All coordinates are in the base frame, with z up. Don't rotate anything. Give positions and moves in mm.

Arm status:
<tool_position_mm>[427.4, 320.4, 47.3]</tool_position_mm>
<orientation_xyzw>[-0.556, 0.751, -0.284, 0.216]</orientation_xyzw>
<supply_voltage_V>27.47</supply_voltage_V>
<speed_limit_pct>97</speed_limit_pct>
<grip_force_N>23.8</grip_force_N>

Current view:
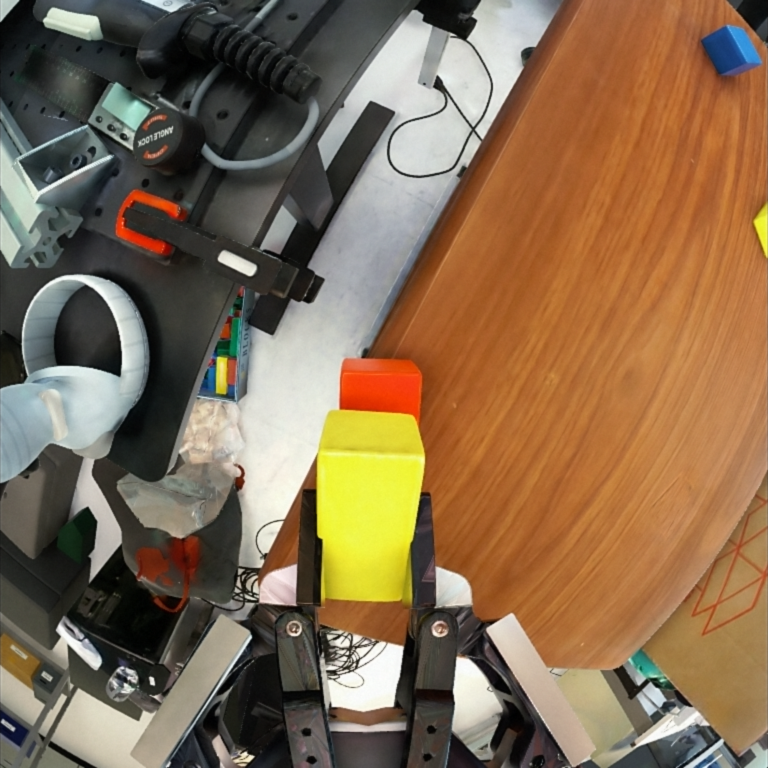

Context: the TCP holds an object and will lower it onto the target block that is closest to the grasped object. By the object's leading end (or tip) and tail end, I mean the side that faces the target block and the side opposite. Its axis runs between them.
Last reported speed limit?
97%
